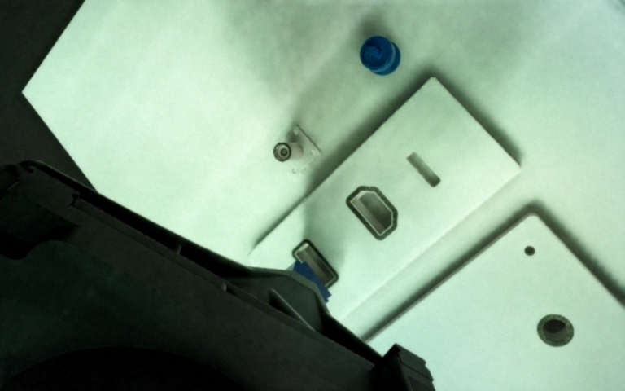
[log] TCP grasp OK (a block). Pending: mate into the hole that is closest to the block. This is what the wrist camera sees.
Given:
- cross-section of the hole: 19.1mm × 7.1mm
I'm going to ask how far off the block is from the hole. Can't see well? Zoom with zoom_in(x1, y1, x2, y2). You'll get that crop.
zoom_in(250, 210, 390, 350)
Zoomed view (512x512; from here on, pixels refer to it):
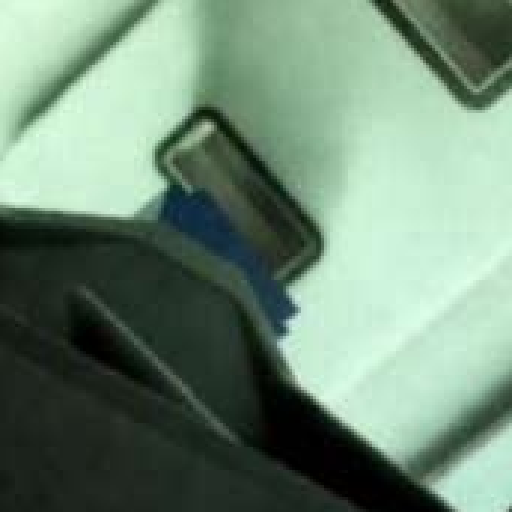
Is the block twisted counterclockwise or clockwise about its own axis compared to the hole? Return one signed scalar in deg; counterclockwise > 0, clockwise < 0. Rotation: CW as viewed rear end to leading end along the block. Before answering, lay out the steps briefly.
Across its leading end, its midline runs from (184, 202) to (280, 327)
Matched to the hole, that would run from (183, 203) to (281, 326)
So it's rolled about 1° clockwise
Answer: -1
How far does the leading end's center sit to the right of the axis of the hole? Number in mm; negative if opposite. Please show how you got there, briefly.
Leading end at (231, 264), hole at (237, 200)
Gap along the axis ≈ 8.9 mm
Pushed straight in, it lands at (257, 246)
Its miss has a component of 20.4 px right
Scale that way ≈ 7.73 px/mm
Offset = 20.4 / 7.73 = 2.6 mm
Answer: 2.6
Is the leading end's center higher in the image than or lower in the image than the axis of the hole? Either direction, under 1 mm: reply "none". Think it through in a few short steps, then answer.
Leading end at (231, 264), hole at (237, 200)
Gap along the axis ≈ 8.9 mm
Pushed straight in, it lands at (257, 246)
Its miss has a component of 43.4 px toward the bottom of the picture
Scale that way ≈ 8.03 px/mm
Offset = 43.4 / 8.03 = 5.4 mm
Answer: Lower
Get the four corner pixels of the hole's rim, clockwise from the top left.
(167, 158), (206, 122), (308, 243), (267, 279)
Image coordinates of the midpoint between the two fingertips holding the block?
(158, 291)
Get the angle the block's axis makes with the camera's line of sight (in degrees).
24
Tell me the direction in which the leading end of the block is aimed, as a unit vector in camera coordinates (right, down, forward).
[0.36, -0.04, 0.93]
